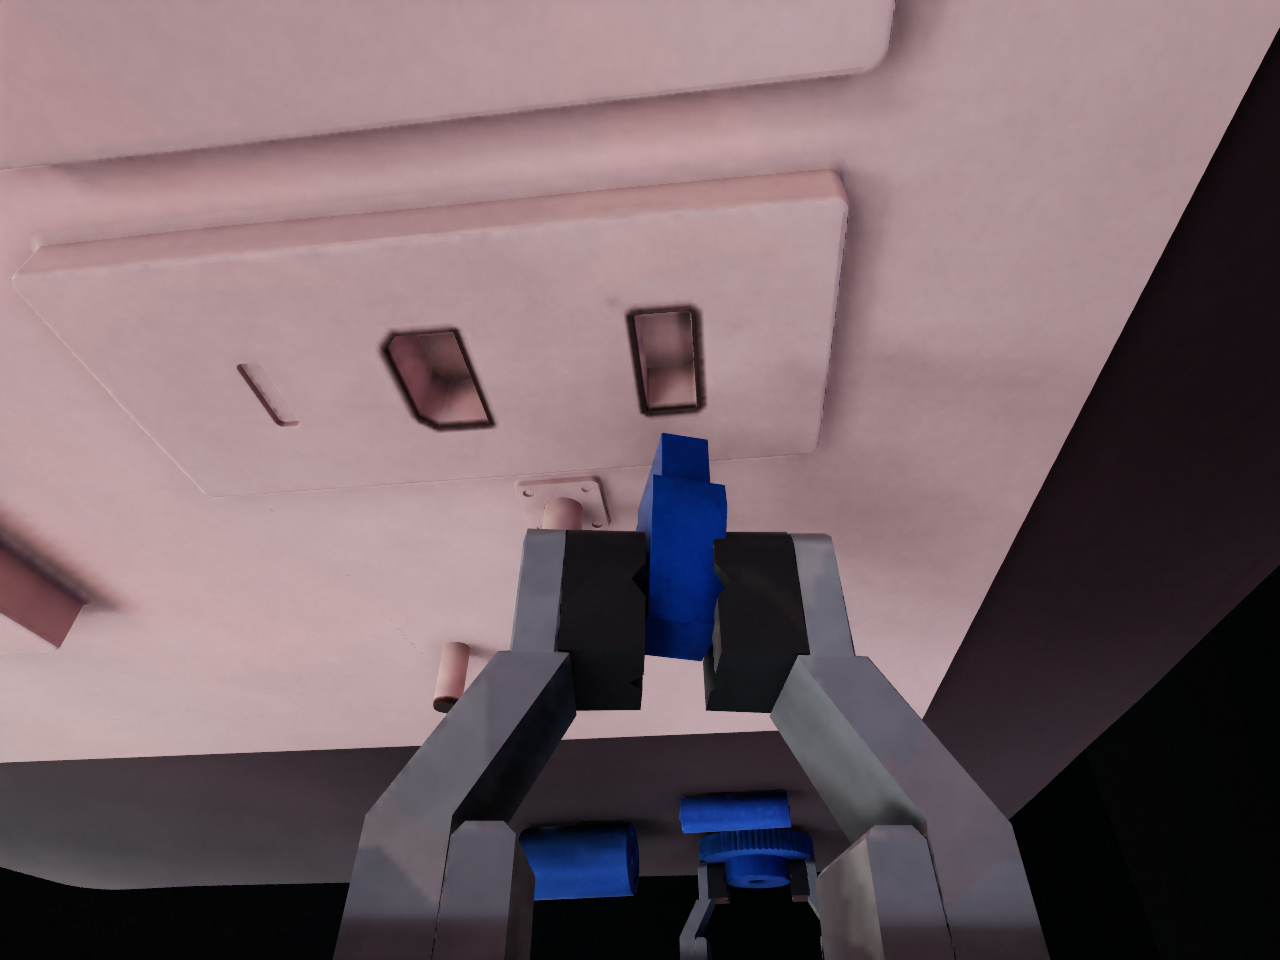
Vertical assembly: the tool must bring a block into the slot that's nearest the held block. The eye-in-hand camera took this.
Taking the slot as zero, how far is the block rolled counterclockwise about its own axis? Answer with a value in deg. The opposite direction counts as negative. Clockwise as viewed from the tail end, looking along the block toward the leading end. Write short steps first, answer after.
Across its leading end, its midline runs from (648, 474) to (692, 480)
Matched to the slot, that would run from (648, 478) to (692, 475)
So it's rolled about 17° clockwise
Final answer: -17
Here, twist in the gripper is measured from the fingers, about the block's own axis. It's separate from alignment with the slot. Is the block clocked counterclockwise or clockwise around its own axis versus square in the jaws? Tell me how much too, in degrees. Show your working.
Across its leading end, its midline runs from (648, 474) to (692, 480)
Square in the fingers, that would run from (648, 476) to (692, 477)
So it's rolled about 9° clockwise
Final answer: Clockwise, 9 degrees
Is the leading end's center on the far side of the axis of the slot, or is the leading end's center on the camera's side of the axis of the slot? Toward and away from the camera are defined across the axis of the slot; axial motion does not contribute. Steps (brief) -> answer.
Leading end at (670, 477), slot at (667, 364)
Gap along the axis ≈ 20.4 mm
Pushed straight in, it lands at (666, 379)
Its miss has a component of 14.2 px away from the camera
Scale that way ≈ 4.71 px/mm
Offset = 14.2 / 4.71 = 3.0 mm
Final answer: Far side
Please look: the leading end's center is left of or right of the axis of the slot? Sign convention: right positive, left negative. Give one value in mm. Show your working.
Leading end at (670, 477), slot at (667, 364)
Gap along the axis ≈ 20.4 mm
Pushed straight in, it lands at (666, 379)
Its miss has a component of 1.1 px left
Scale that way ≈ 6.31 px/mm
Offset = 1.1 / 6.31 = 0.2 mm
Final answer: -0.2
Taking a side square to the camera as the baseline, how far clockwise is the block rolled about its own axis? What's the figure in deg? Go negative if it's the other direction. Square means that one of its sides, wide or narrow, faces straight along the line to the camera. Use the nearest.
+13
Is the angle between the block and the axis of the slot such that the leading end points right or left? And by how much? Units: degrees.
Right, 1 degree
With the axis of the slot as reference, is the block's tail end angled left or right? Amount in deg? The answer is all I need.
Left, 1 degree
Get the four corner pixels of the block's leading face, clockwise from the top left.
(661, 432), (708, 438), (678, 516), (637, 511)
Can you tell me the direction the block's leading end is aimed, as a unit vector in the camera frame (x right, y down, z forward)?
[0.01, -0.77, 0.64]
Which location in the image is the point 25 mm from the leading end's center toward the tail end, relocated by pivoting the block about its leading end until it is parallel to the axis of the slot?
(676, 637)
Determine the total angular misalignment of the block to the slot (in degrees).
1 degree
